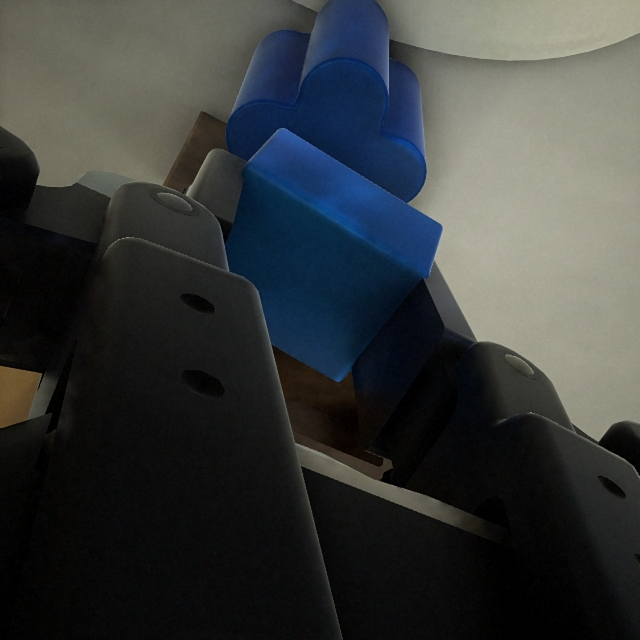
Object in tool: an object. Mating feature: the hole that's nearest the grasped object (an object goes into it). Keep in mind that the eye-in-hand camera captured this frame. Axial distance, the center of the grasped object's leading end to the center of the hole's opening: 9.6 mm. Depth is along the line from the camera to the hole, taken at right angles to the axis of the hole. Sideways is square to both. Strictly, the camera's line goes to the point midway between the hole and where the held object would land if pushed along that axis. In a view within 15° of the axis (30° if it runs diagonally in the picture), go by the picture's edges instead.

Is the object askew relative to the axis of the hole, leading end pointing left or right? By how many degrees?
Right, 1°

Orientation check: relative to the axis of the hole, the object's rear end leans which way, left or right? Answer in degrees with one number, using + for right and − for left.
-1

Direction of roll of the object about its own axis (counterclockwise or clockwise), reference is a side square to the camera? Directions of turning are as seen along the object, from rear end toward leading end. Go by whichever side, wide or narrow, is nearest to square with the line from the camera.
Counterclockwise

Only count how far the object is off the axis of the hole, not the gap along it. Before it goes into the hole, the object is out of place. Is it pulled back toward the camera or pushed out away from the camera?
Pushed out

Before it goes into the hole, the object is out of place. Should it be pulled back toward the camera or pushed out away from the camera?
Pulled back
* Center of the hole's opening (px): (304, 391)

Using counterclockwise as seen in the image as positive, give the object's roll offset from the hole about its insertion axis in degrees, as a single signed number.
-11

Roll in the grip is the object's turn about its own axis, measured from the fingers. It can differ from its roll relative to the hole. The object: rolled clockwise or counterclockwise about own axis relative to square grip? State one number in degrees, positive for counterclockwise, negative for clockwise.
-10
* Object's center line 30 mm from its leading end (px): (351, 194)
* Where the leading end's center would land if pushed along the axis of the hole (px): (254, 345)
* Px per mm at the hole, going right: 5.1
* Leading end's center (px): (275, 314)
